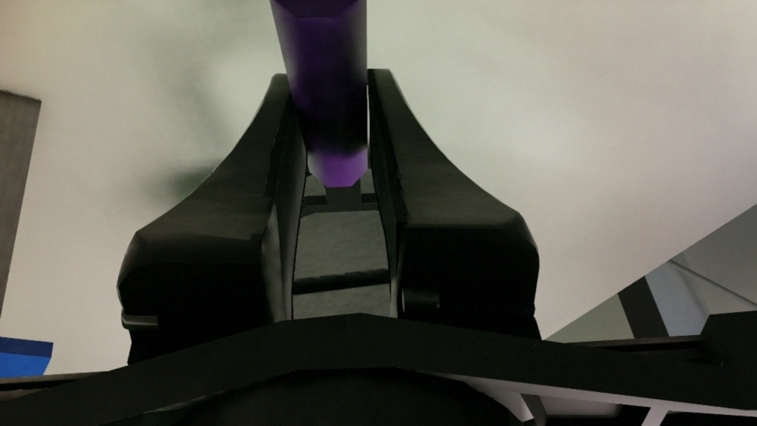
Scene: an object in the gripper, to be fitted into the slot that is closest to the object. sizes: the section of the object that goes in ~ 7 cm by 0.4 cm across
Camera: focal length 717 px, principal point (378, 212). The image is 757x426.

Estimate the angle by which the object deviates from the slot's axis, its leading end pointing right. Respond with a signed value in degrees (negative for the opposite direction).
1
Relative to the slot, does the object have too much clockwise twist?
Yes.
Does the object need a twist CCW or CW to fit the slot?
It needs a 5° twist CCW.
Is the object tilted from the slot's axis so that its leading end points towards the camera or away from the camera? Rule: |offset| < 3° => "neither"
Away
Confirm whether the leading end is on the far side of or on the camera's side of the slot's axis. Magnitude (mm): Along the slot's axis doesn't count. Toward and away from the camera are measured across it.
Far side, 12.9 mm
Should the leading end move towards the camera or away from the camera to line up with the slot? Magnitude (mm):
Towards, 12.9 mm
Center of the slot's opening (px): (353, 279)
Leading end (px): (349, 249)
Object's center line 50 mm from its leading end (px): (346, 218)
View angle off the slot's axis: 17°
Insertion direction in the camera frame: [-0.02, 0.37, 0.93]
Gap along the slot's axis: 5.4 mm
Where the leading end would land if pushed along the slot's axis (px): (349, 253)
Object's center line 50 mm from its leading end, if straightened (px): (347, 207)
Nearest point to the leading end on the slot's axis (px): (353, 276)
